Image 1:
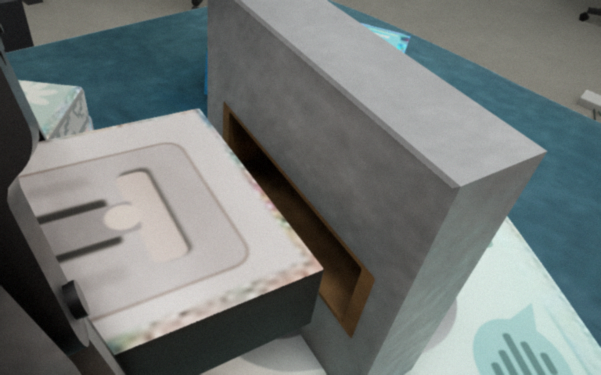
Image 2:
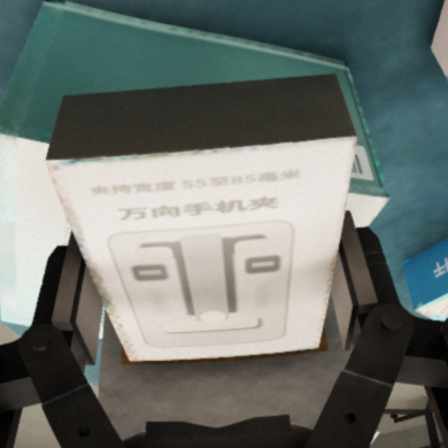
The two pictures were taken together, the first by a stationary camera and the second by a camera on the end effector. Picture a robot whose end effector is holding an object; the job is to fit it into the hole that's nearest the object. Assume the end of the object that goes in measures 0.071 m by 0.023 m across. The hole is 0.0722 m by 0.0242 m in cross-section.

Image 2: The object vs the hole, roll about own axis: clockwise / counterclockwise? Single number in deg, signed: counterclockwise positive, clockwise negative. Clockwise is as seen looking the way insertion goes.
0
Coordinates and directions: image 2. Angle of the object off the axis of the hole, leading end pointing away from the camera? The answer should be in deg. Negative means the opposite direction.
-1
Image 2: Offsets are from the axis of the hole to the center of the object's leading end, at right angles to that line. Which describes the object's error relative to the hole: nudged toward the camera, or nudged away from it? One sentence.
It's nudged toward the camera.
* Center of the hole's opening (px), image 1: (280, 207)
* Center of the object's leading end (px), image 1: (250, 204)
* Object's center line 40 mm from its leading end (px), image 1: (105, 254)
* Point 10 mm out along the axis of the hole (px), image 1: (251, 217)
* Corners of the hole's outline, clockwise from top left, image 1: (229, 111), (361, 268), (342, 322), (227, 167)
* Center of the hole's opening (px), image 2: (222, 330)
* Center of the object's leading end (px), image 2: (222, 330)
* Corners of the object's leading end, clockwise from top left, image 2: (131, 309), (310, 296), (319, 348), (129, 361)
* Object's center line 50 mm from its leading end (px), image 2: (209, 261)
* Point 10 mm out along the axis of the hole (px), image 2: (220, 319)
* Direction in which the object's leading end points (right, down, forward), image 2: [0.06, 0.78, 0.62]
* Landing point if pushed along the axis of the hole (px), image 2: (224, 341)
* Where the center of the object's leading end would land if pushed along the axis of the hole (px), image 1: (281, 194)
